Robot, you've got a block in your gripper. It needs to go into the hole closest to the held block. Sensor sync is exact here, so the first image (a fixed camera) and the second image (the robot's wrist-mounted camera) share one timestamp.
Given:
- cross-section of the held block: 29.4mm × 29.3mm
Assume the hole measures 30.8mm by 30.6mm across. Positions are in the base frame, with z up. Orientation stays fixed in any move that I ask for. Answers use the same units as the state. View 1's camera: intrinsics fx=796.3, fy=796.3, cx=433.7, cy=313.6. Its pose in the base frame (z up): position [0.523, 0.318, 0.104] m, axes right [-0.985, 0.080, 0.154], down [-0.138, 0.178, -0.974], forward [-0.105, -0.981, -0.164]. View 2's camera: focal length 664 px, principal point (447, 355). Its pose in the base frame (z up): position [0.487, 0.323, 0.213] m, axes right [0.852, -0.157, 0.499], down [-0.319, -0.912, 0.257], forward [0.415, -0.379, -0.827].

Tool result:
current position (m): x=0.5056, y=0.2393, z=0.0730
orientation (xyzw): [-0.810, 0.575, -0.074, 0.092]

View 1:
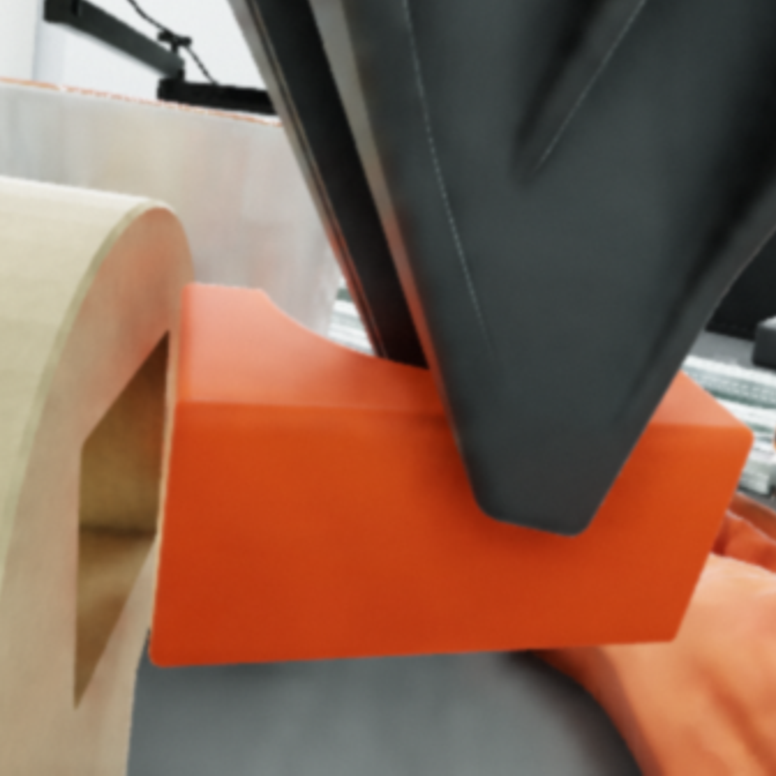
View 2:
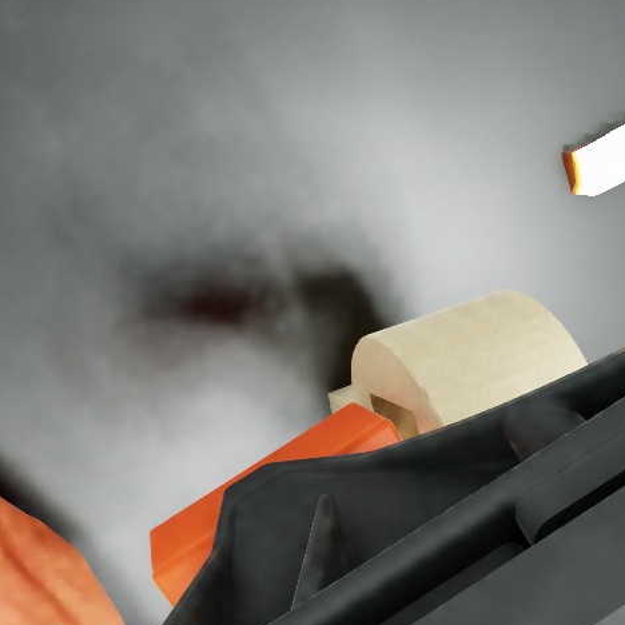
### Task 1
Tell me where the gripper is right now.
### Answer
x=0.5056, y=0.2393, z=0.0730

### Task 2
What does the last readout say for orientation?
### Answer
[-0.810, 0.575, -0.074, 0.092]
